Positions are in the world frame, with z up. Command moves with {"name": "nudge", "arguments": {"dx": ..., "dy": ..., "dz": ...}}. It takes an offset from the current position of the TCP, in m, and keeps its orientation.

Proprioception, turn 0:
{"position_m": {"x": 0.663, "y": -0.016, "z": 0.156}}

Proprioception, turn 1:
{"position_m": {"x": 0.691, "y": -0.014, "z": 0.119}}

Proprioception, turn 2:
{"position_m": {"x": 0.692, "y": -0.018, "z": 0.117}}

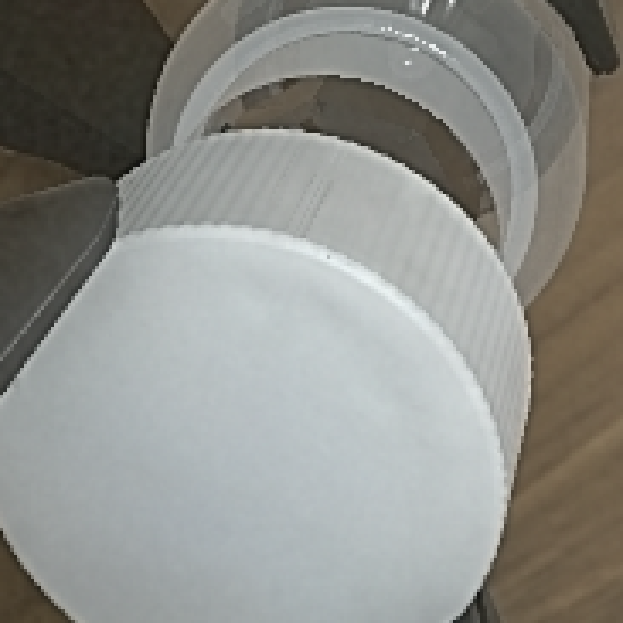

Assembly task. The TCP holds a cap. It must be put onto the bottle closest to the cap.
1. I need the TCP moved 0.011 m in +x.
{"name": "nudge", "arguments": {"dx": 0.011, "dy": 0.000, "dz": 0.000}}
